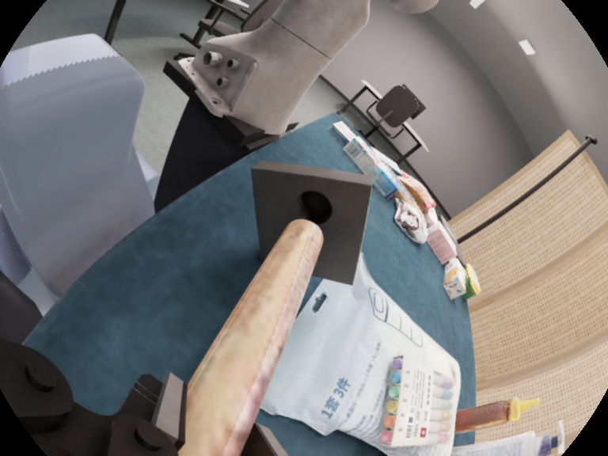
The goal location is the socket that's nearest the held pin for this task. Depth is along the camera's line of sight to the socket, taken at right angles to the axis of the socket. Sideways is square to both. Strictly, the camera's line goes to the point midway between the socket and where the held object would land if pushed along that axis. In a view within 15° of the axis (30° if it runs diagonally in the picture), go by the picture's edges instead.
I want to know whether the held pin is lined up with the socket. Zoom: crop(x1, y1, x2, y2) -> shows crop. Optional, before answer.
crop(170, 160, 380, 370)
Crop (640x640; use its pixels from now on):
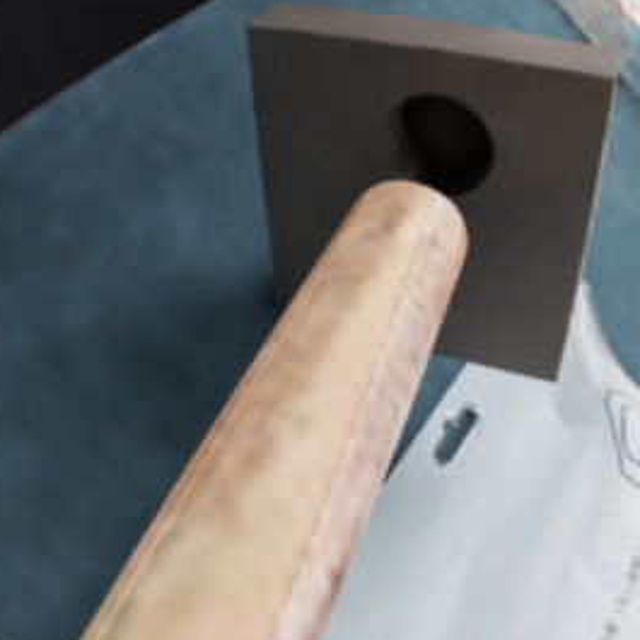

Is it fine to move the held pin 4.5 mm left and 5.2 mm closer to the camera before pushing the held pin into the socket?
Not yet. Swing the held pin's rear end 2° left and 5° farther from the camera, pivoting on its leading end. Then make that move, and push it straight in.
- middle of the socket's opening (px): (436, 146)
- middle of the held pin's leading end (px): (410, 229)
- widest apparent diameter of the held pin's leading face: 115 px
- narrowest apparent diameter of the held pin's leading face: 94 px
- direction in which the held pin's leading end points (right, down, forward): [0.26, -0.49, 0.83]
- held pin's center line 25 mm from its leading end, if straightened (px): (366, 304)
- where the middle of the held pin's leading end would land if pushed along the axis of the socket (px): (443, 172)
